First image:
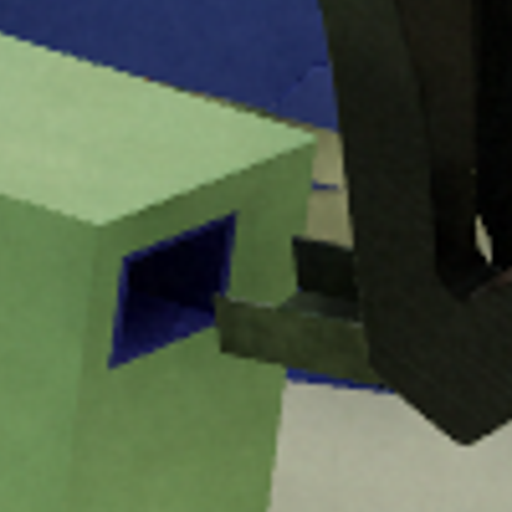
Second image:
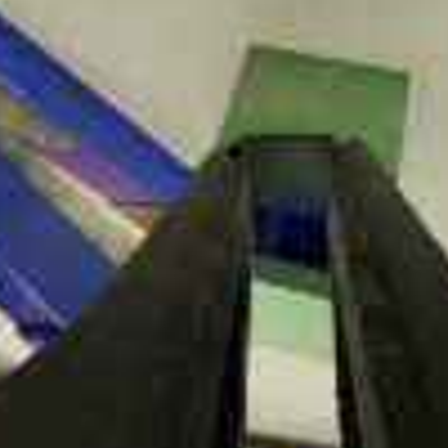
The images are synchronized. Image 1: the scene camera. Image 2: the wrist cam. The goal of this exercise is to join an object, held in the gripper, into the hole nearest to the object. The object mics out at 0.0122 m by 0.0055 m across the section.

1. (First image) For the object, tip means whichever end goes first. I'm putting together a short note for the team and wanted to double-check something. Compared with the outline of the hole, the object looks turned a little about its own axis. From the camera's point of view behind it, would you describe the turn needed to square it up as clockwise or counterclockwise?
Clockwise

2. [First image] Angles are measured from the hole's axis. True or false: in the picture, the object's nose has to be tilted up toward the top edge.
True

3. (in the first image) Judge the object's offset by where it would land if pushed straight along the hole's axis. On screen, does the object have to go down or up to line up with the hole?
Down

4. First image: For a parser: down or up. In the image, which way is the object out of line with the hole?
up

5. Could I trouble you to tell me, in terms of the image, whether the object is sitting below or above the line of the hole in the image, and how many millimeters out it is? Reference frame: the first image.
Above, 2 mm

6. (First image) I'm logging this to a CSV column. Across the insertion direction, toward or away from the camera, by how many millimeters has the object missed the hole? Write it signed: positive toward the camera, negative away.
-2

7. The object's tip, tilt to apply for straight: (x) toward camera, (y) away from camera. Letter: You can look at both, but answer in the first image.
x

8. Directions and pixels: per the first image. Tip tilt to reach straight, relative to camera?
5.6° toward the camera.

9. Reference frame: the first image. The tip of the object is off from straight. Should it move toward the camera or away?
toward
